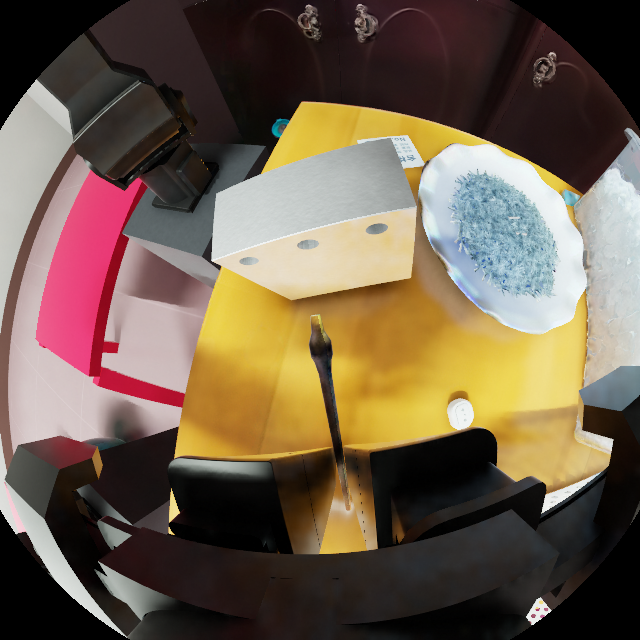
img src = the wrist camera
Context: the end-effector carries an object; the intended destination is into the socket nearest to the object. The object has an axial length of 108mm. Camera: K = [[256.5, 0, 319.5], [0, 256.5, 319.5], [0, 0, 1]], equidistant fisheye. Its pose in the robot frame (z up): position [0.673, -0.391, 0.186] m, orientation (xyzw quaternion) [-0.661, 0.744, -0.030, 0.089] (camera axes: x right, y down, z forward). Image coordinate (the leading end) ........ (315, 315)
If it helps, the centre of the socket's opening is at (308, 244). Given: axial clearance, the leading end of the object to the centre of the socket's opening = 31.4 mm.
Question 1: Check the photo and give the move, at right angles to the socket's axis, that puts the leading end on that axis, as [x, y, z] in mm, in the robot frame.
[0.0, 0.0, -2.1]
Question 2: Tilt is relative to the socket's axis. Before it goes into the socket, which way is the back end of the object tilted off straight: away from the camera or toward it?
The back end is tilted 17° away from the camera.
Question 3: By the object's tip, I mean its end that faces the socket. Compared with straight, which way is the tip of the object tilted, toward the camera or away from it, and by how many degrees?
Toward the camera, 17°
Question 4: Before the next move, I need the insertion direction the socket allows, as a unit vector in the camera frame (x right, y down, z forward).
[-0.11, -0.98, 0.17]
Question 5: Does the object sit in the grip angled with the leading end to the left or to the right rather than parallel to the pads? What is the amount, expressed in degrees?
left, 1°
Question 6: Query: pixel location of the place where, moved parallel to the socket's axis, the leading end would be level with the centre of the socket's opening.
(307, 242)
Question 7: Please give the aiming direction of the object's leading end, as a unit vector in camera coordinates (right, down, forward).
[-0.16, -0.98, -0.13]
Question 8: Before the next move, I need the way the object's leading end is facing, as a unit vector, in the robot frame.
[0.95, 0.03, 0.30]
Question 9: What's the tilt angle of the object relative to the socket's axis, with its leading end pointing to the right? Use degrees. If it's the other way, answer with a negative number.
-3
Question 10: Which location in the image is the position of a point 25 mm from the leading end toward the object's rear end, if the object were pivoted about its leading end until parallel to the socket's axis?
(322, 380)
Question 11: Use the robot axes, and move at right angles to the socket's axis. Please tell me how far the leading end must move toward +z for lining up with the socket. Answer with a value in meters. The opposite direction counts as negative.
-0.0021
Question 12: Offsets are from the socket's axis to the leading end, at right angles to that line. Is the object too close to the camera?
Yes.
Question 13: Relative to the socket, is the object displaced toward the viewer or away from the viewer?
Toward the viewer
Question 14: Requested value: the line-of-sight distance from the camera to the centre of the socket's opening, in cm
11.1 cm
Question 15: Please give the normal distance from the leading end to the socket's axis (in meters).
0.0021 m
